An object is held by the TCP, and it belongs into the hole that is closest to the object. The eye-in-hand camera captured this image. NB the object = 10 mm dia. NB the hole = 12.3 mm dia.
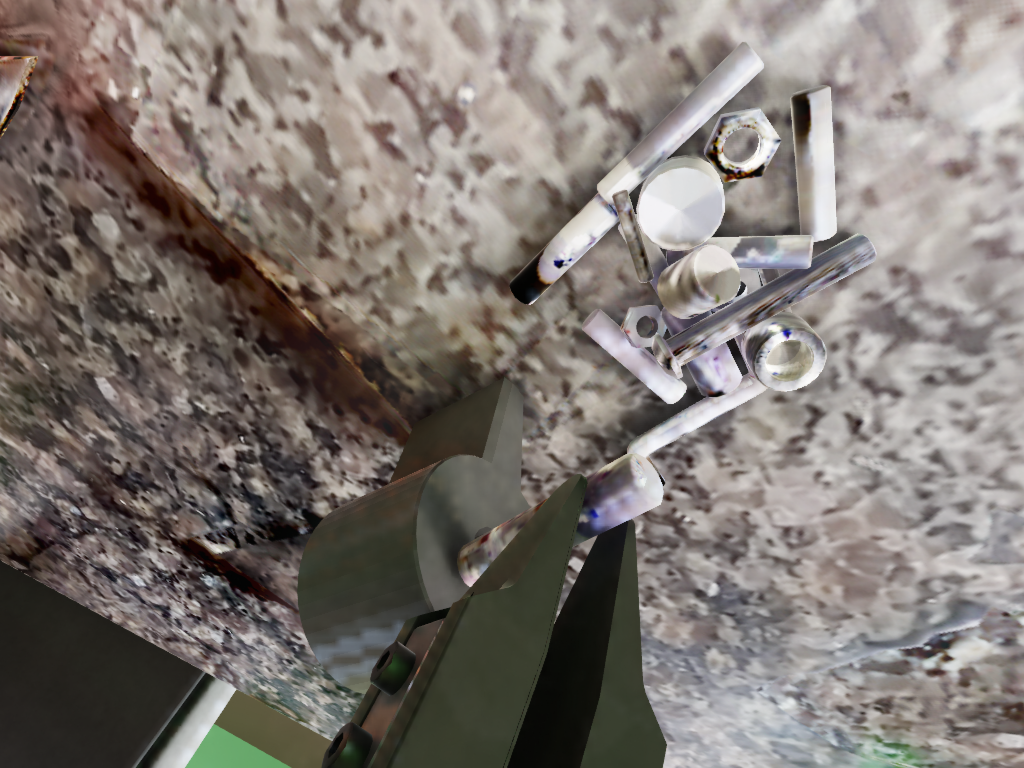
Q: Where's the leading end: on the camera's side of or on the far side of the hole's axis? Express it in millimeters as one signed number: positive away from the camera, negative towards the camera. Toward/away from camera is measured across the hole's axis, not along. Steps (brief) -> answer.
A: Leading end at (473, 568), hole at (491, 553)
Gap along the axis ≈ 1.6 mm
Pushed straight in, it lands at (467, 570)
Its miss has a component of 27.5 px towards the camera
Scale that way ≈ 2.86 px/mm
Offset = 27.5 / 2.86 = 9.6 mm
Answer: -9.6
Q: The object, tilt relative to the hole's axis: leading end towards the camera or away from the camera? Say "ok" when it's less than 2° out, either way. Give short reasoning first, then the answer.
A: If it were straight, the object would be seen about 51° from end-on
It's seen about 46° from end-on
Its tail end leans 51 - 46 = 5° towards the camera, so its leading end points away from the camera
Answer: away
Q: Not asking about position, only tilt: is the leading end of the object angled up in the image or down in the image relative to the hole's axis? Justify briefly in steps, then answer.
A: Leading end at (473, 568)
30 mm back along its center line: (581, 511)
If it were straight, that would be at (596, 528)
The difference has a component of 21.1 px up in the image
At about 5.69 px/mm, that's 21.1 / 5.69 = 3.7 mm
Its tail end leans asin(3.7 / 30) = 7° that way, so its leading end points down in the image
Answer: down
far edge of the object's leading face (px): (488, 562)
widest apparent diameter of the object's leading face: 49 px
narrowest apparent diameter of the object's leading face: 33 px
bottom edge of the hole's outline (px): (499, 581)
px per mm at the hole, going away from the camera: 2.7
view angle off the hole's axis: 53°
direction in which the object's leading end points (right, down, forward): [-0.69, 0.51, 0.52]
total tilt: 9°
